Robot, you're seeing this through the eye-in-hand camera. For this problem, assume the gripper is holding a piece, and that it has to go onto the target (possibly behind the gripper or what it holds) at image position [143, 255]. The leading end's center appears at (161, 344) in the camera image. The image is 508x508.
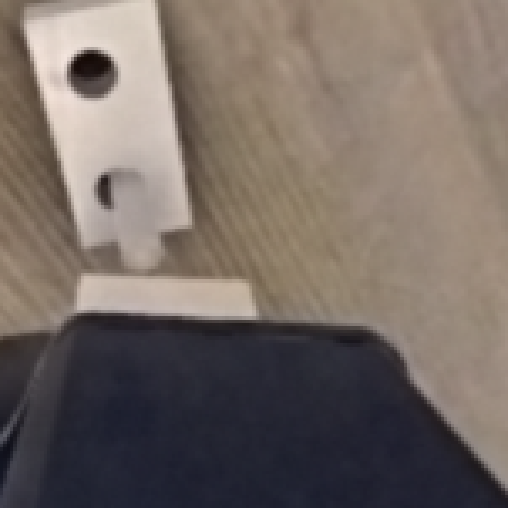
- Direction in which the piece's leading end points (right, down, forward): [-0.04, -0.47, 0.88]
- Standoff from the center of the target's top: 27.5 mm
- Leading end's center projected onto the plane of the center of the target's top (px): (145, 265)

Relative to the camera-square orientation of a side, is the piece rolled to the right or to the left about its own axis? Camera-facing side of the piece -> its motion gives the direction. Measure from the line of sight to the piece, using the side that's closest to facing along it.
Right

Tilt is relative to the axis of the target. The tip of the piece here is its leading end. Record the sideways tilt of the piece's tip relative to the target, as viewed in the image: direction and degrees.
Right, 6°

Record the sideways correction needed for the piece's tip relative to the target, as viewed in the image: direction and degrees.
Left, 6°

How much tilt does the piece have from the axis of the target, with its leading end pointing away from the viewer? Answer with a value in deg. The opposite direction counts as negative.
4

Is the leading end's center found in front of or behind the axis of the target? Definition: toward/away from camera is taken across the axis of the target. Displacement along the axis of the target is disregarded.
Behind
